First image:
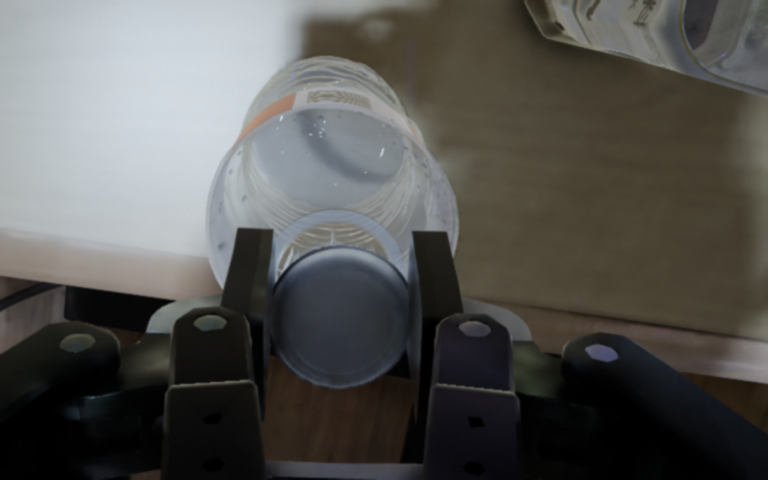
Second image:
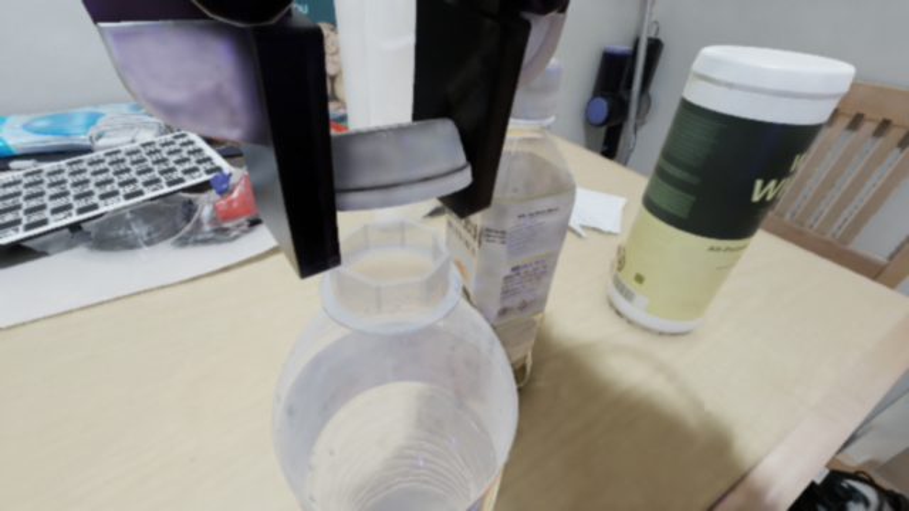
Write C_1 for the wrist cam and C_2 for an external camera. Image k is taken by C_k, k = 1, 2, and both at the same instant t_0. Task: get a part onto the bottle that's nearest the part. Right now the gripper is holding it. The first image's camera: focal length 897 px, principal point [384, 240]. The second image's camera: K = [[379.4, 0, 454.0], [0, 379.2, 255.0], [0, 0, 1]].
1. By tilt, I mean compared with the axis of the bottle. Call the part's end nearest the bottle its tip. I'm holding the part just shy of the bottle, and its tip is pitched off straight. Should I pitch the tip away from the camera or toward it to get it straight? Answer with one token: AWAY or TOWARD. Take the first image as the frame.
TOWARD
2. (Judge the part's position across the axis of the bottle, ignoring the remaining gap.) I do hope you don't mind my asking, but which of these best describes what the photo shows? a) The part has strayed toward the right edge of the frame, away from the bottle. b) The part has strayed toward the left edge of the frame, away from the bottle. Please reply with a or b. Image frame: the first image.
a
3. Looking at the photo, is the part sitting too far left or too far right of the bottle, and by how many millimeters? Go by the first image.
Too far right, 1.5 mm
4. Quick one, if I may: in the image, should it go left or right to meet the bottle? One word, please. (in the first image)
left
